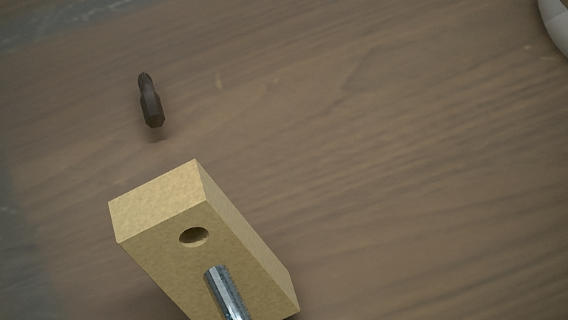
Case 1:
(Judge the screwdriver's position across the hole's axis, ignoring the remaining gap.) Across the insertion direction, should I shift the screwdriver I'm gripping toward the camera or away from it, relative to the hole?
I should shift it away from the camera.

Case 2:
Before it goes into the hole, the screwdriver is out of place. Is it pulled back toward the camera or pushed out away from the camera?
Pulled back

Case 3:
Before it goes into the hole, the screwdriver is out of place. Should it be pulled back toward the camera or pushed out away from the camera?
Pushed out

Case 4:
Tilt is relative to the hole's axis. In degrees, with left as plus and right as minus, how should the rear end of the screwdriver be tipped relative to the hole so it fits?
+9.8°

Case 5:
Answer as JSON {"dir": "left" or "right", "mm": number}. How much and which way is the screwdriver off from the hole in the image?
{"dir": "right", "mm": 3.5}

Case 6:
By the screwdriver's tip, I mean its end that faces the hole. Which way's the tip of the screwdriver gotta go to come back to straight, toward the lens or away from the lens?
Away
